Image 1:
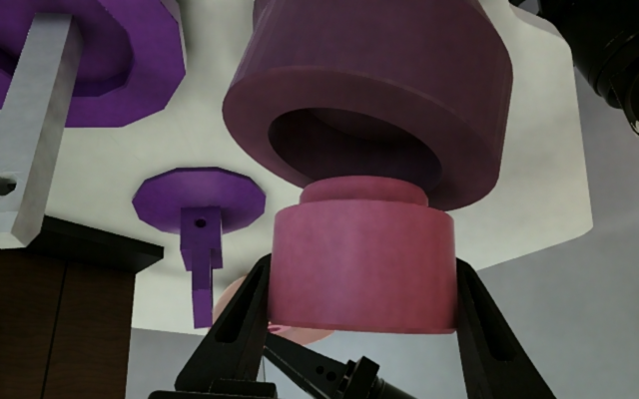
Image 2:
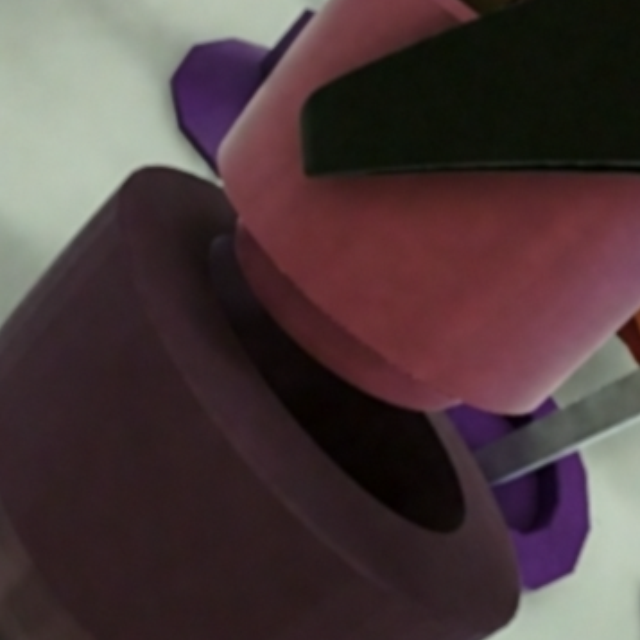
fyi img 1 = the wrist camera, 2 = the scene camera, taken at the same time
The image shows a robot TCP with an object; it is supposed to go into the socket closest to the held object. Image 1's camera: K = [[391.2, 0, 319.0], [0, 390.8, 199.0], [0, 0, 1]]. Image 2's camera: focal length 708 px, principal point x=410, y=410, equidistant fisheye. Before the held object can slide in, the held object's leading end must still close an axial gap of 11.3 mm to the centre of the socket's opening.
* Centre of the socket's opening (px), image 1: x=351, y=160
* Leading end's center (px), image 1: x=362, y=195
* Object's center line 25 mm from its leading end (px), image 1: x=361, y=251
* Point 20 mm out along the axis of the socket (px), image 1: x=339, y=202
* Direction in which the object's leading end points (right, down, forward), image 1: [0.05, -0.96, 0.27]
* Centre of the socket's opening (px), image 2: x=347, y=375
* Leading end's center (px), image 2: x=352, y=306
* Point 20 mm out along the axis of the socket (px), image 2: x=422, y=314
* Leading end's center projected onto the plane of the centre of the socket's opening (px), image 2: x=310, y=343
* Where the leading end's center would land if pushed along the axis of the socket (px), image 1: x=368, y=172
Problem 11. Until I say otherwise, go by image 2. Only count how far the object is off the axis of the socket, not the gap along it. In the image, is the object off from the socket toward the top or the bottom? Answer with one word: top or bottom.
top
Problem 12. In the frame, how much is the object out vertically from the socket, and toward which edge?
9.8 mm, toward the top edge
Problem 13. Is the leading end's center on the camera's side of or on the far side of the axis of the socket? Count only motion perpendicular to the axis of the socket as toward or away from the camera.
Camera's side
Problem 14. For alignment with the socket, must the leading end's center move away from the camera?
Yes
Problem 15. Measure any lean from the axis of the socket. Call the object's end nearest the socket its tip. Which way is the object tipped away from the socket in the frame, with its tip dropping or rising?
dropping
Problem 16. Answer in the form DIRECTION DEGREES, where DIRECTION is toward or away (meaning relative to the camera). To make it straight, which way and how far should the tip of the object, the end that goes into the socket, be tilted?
toward 11
